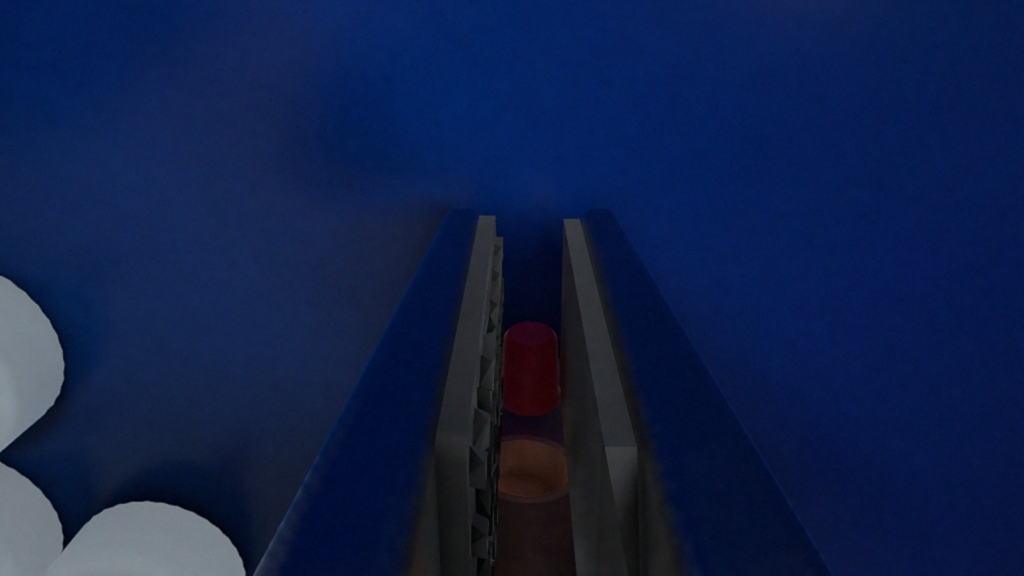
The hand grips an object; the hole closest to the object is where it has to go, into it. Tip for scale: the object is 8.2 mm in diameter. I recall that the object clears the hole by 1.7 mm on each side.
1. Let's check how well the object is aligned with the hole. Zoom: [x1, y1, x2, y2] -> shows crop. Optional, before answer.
[380, 260, 620, 500]
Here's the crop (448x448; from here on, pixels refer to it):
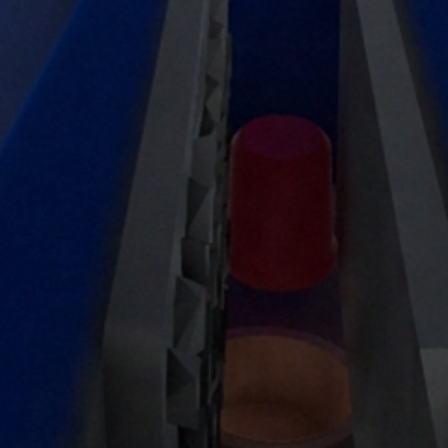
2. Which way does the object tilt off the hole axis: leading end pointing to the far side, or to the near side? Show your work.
If it were straight, the object would be seen about 59° from end-on
It's seen about 54° from end-on
Its back end leans 59 - 54 = 5° to the near side, so its leading end points to the far side
Answer: Far side
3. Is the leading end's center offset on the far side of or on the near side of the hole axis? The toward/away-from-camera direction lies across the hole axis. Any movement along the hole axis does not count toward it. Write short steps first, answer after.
Leading end at (279, 256), hole at (270, 385)
Gap along the axis ≈ 5.4 mm
Pushed straight in, it lands at (274, 319)
Its miss has a component of 65.8 px to the far side
Scale that way ≈ 8.37 px/mm
Offset = 65.8 / 8.37 = 7.9 mm
Answer: Far side
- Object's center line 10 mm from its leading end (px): (281, 136)
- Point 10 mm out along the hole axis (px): (280, 258)
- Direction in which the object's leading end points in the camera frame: [0.00, 0.89, 0.45]
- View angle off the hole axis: 53°
